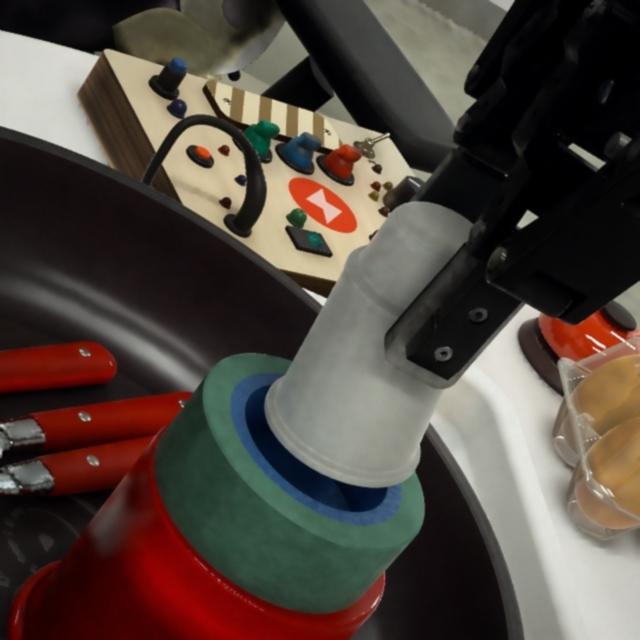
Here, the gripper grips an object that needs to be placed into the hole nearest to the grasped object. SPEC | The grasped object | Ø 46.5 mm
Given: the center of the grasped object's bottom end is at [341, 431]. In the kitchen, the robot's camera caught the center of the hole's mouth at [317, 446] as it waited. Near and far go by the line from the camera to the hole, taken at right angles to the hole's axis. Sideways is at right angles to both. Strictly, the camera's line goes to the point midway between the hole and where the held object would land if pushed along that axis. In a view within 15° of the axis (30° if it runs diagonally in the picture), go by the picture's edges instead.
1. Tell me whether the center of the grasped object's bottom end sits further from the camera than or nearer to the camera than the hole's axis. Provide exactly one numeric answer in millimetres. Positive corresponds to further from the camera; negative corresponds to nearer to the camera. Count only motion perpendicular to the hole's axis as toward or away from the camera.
2
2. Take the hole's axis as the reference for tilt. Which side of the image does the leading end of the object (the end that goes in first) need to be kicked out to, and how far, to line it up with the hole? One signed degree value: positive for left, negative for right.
10°
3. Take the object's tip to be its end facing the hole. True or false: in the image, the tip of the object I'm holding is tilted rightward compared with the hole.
True
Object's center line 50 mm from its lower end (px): [412, 290]
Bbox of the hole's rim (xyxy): [244, 385, 387, 512]
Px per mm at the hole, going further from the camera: 1.8
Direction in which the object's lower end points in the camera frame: [-0.37, 0.78, 0.50]
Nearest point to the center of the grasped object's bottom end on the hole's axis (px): [332, 428]
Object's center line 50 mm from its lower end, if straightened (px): [444, 305]
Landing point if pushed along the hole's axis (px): [325, 449]
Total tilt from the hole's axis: 11 degrees
